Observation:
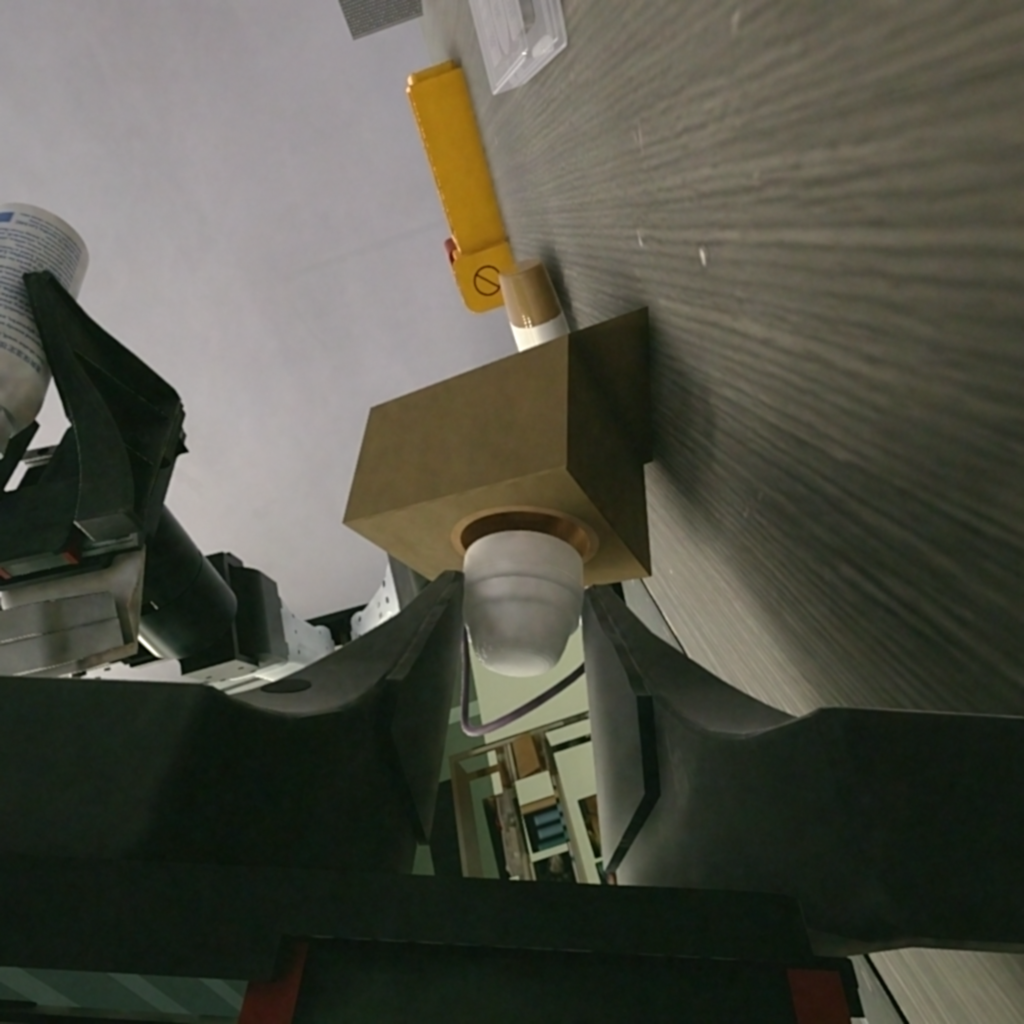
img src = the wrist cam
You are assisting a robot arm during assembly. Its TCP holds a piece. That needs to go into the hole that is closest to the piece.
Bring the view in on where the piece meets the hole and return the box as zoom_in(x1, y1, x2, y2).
zoom_in(390, 440, 620, 670)
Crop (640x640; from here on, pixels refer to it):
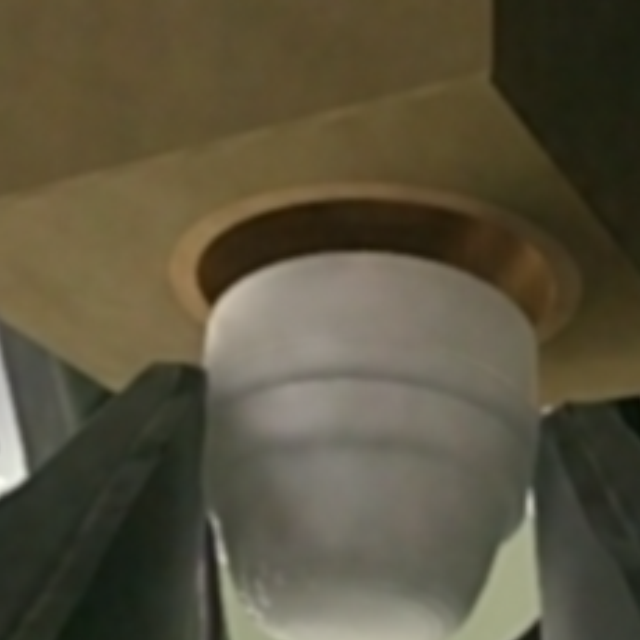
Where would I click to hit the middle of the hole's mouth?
(374, 289)
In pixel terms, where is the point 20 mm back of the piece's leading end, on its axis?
(360, 524)
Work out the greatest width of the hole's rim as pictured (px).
361
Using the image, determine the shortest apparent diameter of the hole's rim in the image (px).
166
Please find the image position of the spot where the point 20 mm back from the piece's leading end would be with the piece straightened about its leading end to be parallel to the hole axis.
(361, 533)
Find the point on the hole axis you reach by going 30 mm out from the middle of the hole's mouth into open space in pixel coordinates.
(359, 577)
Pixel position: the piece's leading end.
(371, 345)
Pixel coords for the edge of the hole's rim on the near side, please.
(379, 198)
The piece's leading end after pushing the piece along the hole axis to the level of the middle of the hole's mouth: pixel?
(373, 304)
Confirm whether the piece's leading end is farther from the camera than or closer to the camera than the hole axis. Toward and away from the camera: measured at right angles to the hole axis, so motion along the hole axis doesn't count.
farther
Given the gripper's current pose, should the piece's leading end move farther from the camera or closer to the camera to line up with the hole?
closer
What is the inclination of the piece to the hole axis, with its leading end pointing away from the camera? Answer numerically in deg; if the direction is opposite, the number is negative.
+7
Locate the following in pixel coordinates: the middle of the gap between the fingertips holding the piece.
(372, 363)
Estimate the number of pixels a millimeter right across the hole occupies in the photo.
9.8
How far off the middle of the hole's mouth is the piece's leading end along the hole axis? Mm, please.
4.6 mm
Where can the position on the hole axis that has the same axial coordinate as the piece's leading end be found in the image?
(372, 330)
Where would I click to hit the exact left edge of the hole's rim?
(195, 279)
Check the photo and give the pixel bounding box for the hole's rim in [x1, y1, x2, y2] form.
[194, 197, 555, 365]
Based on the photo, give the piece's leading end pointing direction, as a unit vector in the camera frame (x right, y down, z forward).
[0.07, -0.79, 0.60]
